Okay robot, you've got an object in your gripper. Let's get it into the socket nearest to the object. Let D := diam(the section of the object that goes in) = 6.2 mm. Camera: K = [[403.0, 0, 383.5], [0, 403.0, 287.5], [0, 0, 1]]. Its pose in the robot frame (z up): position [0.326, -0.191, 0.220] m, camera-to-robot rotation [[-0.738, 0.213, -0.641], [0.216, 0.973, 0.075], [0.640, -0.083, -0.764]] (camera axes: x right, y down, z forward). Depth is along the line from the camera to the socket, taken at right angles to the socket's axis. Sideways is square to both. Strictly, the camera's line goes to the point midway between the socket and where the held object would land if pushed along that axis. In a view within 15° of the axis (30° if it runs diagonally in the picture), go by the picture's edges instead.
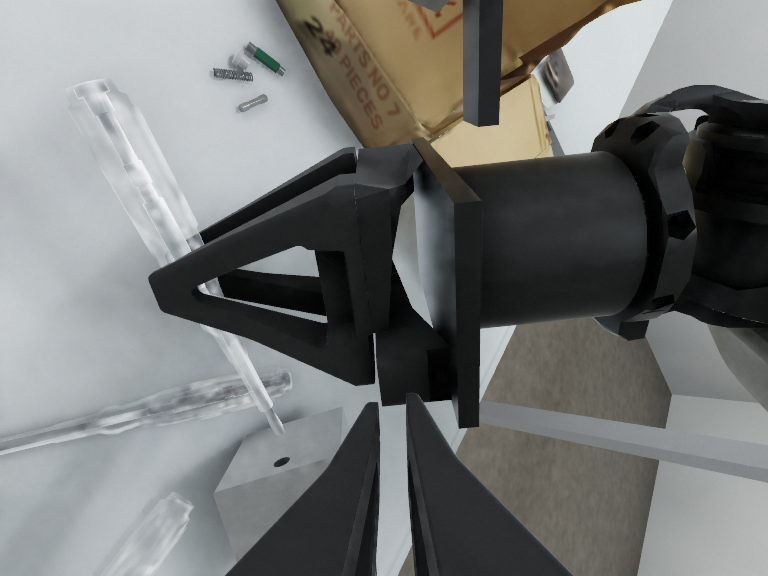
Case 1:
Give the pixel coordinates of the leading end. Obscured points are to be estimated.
(281, 433)
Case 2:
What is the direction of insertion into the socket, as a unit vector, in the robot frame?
[-0.07, 1.00, 0.00]
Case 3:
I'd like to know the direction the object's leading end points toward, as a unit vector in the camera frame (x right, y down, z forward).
[0.27, 0.85, 0.45]
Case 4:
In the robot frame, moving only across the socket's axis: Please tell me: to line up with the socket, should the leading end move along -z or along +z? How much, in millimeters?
+z, 4.1 mm
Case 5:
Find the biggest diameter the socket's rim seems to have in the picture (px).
18 px
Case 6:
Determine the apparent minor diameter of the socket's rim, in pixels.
7 px
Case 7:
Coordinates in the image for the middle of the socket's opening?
(281, 462)
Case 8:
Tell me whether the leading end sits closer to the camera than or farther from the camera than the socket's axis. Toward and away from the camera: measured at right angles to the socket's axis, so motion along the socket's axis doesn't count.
Farther
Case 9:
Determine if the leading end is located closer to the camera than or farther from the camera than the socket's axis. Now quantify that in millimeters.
Farther, 5.6 mm
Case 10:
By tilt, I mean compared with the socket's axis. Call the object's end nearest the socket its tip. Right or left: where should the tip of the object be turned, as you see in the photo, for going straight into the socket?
left
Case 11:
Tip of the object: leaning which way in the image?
Right
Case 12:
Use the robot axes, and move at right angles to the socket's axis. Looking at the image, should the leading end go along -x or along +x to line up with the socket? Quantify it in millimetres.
+x, 5.0 mm
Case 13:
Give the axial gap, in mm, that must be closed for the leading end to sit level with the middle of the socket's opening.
9.7 mm
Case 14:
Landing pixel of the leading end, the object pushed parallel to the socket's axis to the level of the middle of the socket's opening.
(287, 453)
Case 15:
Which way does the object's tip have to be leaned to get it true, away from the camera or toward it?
Toward
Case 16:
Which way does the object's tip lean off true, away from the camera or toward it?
Away
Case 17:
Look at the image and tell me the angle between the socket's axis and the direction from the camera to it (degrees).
65 degrees
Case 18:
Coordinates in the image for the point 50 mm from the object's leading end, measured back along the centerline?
(232, 346)
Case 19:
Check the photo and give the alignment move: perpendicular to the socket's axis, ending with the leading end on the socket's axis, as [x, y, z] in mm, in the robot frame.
[5.0, 0.3, 4.1]
